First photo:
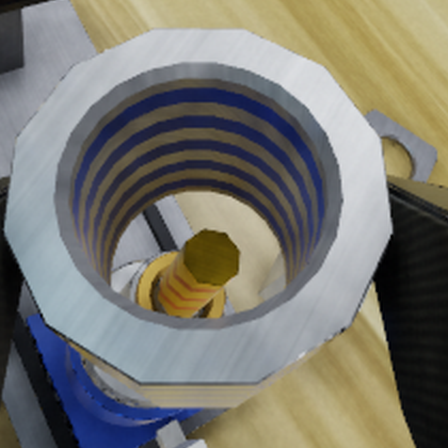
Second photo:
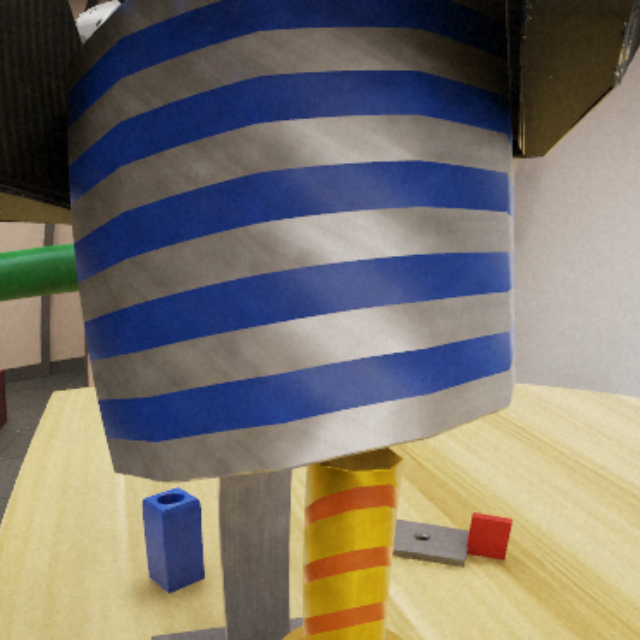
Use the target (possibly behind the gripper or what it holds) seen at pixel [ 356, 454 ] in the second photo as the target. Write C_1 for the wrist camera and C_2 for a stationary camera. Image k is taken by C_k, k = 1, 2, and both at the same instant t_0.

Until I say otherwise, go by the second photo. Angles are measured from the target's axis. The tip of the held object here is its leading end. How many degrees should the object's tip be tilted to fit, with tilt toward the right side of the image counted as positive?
-12.3°
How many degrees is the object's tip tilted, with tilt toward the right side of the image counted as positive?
12.3°
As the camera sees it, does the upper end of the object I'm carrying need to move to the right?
Yes
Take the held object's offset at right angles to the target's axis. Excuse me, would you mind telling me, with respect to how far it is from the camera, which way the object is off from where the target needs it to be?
Too near the camera
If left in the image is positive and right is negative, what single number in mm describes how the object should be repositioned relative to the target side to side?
-5.7 mm
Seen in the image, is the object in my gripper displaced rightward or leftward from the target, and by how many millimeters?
Leftward, 5.7 mm
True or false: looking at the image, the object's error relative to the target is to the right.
False
